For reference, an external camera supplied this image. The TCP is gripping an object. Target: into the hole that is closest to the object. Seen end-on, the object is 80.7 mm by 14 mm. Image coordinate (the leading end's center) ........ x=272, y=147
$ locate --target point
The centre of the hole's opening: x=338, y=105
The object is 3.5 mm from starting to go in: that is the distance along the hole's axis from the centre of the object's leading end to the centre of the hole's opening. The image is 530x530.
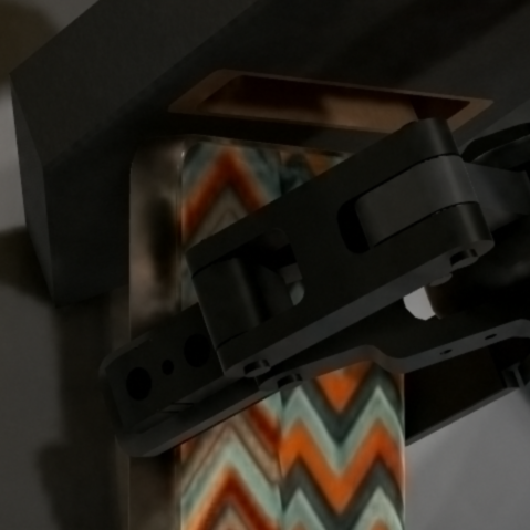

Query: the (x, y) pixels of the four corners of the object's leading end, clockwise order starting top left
x=134, y=135, x=186, y=131, x=398, y=157, x=348, y=160

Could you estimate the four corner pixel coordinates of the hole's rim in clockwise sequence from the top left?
x=190, y=110, x=238, y=74, x=473, y=101, x=427, y=133

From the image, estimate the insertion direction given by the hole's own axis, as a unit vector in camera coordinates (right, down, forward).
[-0.34, -0.86, 0.38]

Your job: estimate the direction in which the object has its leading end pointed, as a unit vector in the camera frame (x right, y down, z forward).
[0.00, -0.99, 0.11]

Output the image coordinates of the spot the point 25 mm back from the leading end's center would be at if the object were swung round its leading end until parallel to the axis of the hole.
x=313, y=248

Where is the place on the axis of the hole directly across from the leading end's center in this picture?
x=344, y=119

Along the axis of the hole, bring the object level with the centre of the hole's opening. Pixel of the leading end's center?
x=266, y=132

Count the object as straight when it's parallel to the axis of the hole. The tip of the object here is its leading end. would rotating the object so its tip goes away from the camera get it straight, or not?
yes

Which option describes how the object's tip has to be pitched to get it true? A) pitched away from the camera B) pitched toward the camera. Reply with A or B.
A

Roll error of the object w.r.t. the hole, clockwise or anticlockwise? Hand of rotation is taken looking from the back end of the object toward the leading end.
clockwise

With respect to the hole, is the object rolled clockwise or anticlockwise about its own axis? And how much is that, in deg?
clockwise, 3°

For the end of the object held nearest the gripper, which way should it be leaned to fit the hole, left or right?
right

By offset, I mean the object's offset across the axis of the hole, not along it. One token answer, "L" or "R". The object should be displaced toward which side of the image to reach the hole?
R
